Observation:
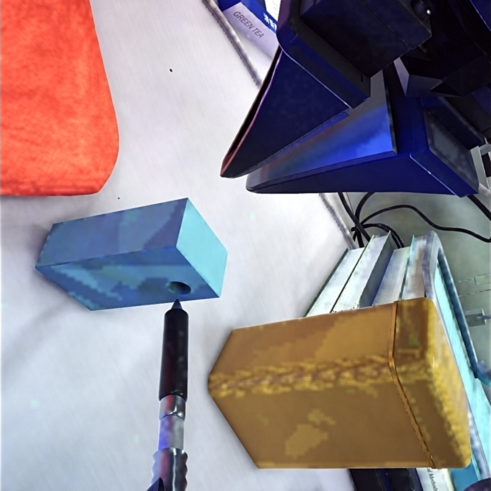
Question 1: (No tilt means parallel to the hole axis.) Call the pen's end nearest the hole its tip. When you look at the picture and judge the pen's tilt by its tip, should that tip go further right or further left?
The tip should go further right.

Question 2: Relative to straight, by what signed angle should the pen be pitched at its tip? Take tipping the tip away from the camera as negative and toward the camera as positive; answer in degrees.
+22°

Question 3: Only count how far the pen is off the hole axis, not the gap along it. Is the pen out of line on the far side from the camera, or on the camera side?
On the far side from the camera, 8.9 mm.

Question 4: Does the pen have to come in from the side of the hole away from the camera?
Yes

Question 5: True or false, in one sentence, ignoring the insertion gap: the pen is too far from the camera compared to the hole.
True, it is too far from the camera.
